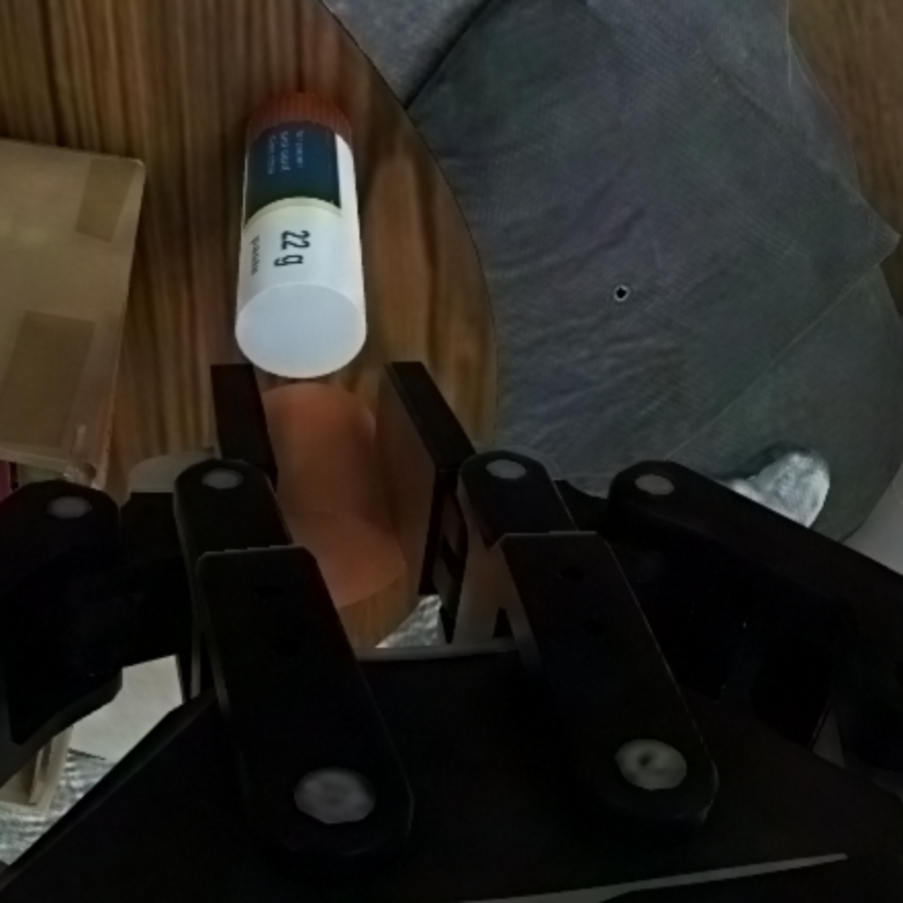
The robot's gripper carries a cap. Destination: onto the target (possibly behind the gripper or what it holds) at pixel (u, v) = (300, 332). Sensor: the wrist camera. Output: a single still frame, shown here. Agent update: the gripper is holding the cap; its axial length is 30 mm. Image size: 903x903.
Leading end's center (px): (300, 441)
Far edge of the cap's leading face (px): (300, 494)
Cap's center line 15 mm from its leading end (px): (309, 501)
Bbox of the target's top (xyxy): [236, 283, 366, 378]
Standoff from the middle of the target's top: 33 mm
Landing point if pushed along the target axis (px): (300, 316)
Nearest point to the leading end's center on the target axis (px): (299, 457)

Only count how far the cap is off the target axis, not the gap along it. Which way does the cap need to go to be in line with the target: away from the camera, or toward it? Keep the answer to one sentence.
It needs to go away from the camera.

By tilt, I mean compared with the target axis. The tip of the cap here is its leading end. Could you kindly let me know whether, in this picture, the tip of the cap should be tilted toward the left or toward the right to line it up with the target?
The tip should be tilted toward the right.

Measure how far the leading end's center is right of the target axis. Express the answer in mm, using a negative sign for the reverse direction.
0

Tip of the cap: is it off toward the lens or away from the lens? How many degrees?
Away from the lens, 6°

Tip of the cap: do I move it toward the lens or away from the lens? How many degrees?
Toward the lens, 6°
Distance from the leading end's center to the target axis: 4 mm
